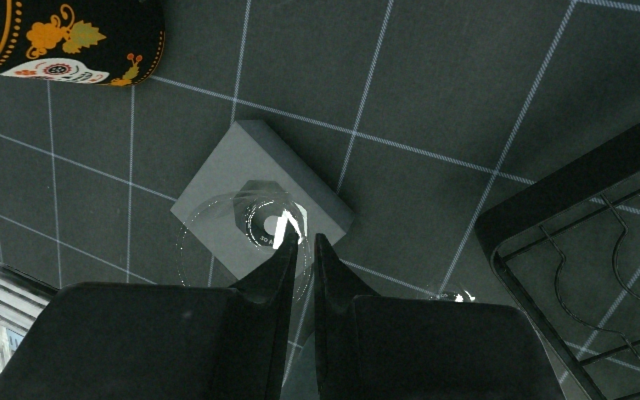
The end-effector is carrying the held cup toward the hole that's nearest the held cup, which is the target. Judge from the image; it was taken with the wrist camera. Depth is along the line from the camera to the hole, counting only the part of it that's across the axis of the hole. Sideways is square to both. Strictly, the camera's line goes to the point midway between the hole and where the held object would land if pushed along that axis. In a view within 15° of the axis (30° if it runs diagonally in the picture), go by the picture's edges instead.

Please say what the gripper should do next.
Tilt the held cup's rear end 14 degrees farther from the camera, pivoting on its leading end. Move the held cup 10 mm up in the image and 11 mm farther from the camera. Then slide it straight in.
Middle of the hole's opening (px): (264, 214)
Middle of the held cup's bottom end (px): (276, 223)
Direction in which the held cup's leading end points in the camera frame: [0.07, -0.16, 0.98]
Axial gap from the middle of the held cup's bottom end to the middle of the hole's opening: 12 mm
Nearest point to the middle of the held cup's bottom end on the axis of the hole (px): (257, 219)
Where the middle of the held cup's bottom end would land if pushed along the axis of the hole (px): (282, 217)
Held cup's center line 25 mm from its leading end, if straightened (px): (259, 237)
